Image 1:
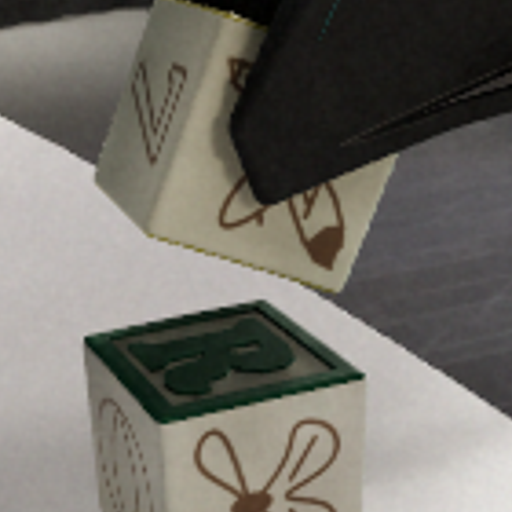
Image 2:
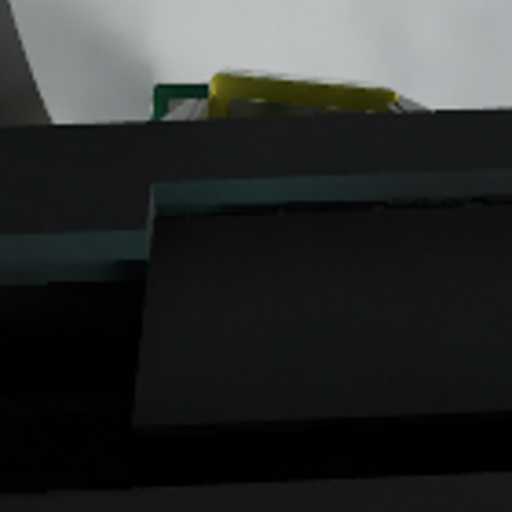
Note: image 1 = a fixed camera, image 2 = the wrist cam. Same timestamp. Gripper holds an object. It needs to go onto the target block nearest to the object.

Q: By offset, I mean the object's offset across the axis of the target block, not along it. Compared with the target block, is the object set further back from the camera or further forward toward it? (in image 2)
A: Further forward
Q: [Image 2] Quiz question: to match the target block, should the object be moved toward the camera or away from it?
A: Away from it
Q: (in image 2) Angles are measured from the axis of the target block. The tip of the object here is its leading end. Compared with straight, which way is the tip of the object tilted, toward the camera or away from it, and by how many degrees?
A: Away from the camera, 25°
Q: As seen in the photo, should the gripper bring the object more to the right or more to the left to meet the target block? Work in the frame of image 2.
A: It should bring it more to the left.
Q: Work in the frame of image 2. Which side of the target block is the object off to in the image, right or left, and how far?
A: Right, 12.9 mm
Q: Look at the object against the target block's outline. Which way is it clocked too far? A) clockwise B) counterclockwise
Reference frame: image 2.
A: A
